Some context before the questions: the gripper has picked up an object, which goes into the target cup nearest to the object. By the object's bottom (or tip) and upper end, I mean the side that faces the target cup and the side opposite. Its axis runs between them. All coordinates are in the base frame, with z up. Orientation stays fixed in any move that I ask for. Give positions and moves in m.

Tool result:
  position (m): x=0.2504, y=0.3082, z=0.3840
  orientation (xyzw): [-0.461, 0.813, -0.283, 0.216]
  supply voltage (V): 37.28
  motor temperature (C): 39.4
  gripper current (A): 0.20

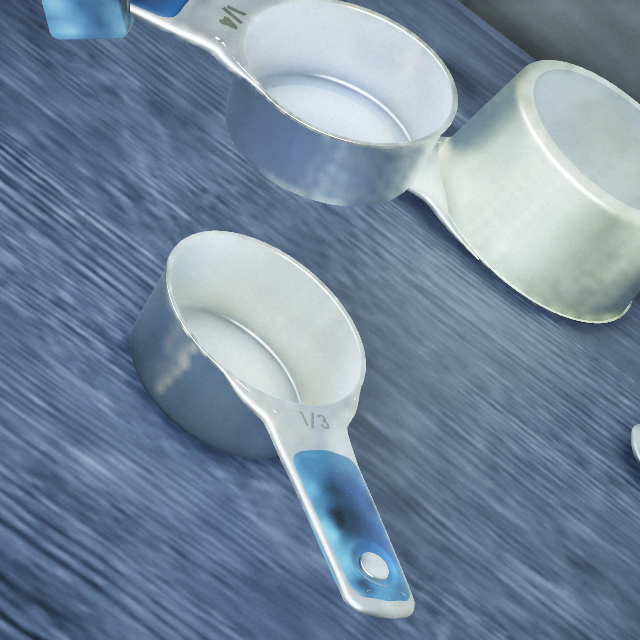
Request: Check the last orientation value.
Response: [-0.461, 0.813, -0.283, 0.216]
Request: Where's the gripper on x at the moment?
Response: 0.2504
